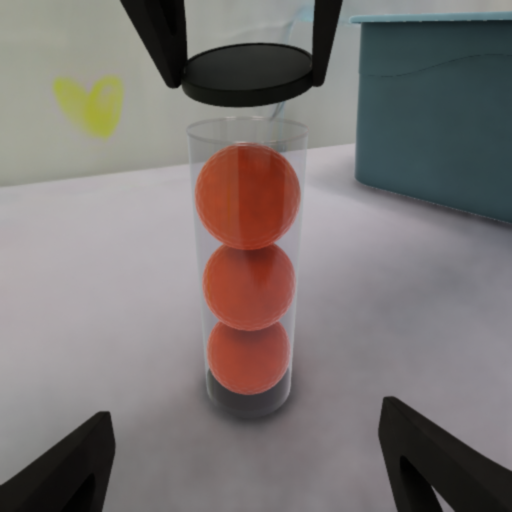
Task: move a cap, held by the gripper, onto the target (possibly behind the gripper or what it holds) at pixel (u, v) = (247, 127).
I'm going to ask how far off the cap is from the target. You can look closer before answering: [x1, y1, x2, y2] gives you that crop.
[140, 0, 380, 240]
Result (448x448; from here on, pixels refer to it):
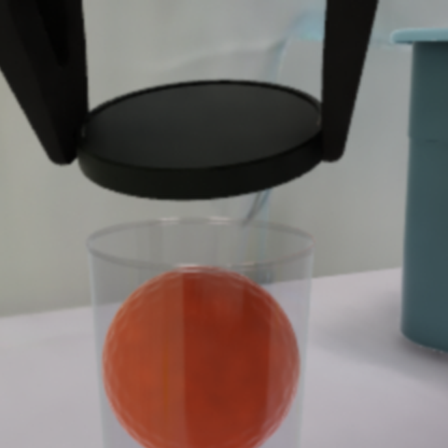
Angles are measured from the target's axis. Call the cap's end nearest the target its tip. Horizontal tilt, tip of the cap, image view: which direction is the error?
Right
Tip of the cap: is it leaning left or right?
Right.
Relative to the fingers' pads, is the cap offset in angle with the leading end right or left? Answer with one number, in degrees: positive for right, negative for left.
-1
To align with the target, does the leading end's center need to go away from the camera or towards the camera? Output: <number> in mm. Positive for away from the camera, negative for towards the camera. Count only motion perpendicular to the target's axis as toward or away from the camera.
+0.5
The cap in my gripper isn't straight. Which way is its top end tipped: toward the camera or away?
Toward the camera.
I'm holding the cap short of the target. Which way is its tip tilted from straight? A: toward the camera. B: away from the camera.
B
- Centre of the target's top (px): (201, 237)
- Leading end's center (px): (202, 147)
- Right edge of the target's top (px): (316, 237)
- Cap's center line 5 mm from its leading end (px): (200, 119)
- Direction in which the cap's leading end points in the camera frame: [0.06, 0.72, 0.70]
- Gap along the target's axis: 16.7 mm
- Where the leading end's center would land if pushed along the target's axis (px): (203, 238)
